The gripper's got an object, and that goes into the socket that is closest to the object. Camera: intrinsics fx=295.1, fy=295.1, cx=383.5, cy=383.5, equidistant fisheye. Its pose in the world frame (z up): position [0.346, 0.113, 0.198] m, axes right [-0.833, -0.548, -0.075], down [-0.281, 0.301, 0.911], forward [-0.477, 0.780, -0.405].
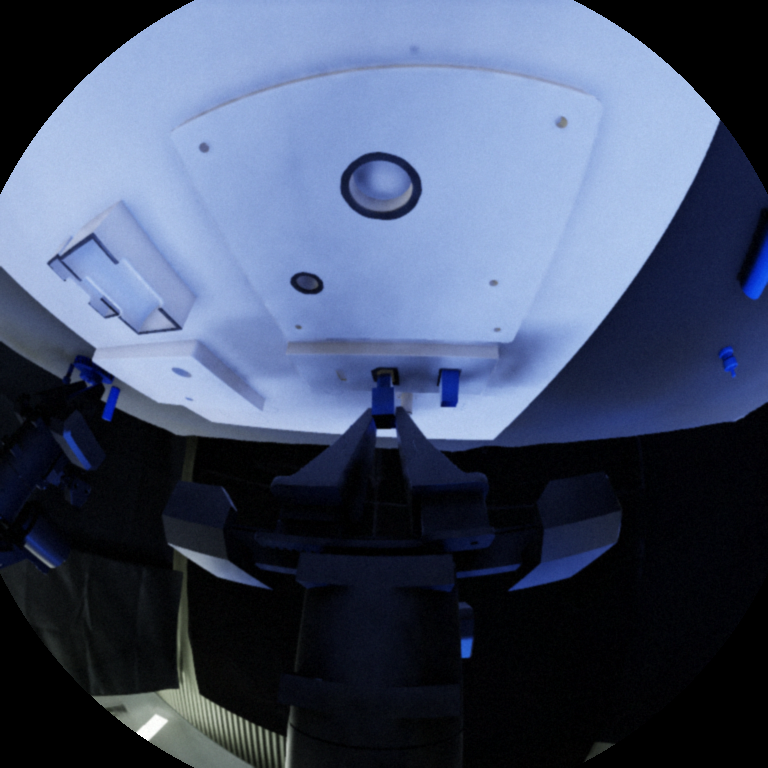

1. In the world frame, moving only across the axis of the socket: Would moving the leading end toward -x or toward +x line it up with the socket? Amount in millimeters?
+x, 1 mm
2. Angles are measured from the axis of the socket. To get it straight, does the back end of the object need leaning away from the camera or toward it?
Away from the camera
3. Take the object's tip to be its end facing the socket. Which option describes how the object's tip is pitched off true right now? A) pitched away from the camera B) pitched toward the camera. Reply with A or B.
A
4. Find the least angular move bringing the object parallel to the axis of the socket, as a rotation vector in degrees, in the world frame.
[-8, 0, 0]
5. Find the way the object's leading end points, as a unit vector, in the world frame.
[0.00, 0.13, -0.99]
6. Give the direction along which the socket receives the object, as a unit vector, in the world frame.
[0.00, 0.00, -1.00]
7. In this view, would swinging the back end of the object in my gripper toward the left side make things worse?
No
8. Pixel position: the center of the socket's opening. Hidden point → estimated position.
(386, 376)
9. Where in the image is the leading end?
(385, 380)
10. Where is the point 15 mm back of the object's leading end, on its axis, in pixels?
(385, 403)
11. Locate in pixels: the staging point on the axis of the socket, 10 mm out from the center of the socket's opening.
(384, 392)
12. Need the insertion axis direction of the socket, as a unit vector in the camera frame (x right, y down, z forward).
[0.08, -0.91, 0.41]
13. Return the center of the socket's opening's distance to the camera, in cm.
17.5 cm
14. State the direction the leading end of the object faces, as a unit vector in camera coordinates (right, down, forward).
[0.00, -0.86, 0.51]
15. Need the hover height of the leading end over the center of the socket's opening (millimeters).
2 mm
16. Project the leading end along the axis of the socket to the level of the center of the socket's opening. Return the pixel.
(385, 377)
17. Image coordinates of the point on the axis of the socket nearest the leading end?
(385, 379)
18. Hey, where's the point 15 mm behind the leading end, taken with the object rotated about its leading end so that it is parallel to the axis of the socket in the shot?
(383, 404)
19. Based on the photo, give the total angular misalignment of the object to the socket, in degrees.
8°
